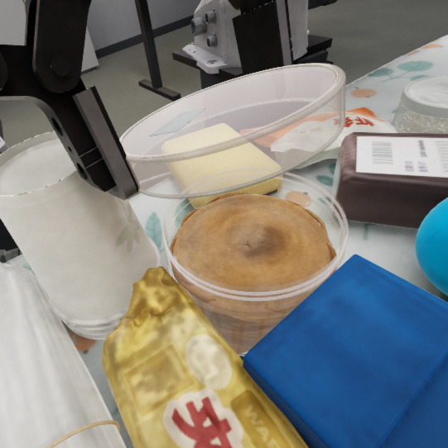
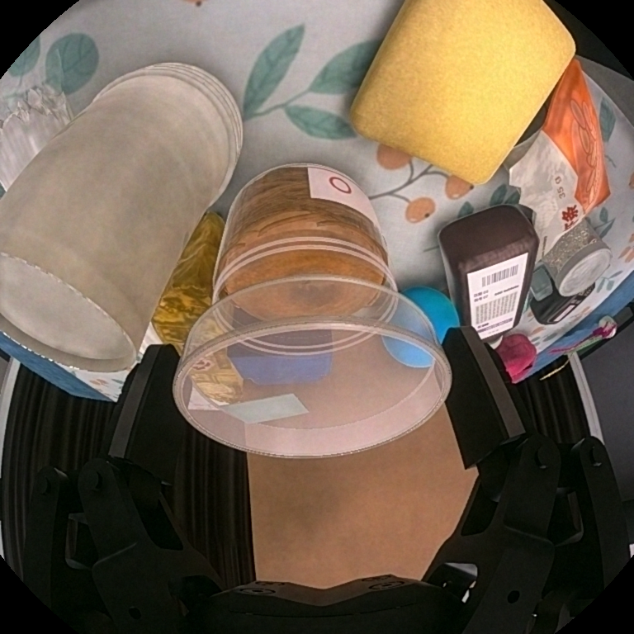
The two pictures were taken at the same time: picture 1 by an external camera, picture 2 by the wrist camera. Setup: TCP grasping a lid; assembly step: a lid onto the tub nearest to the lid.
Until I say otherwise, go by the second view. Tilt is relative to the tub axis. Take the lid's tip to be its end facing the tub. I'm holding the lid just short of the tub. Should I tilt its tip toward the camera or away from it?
Toward the camera.

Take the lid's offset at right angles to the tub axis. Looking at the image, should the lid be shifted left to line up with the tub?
Yes

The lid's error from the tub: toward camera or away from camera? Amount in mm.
Toward camera, 13.9 mm.

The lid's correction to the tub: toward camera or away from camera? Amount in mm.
Away from camera, 13.9 mm.
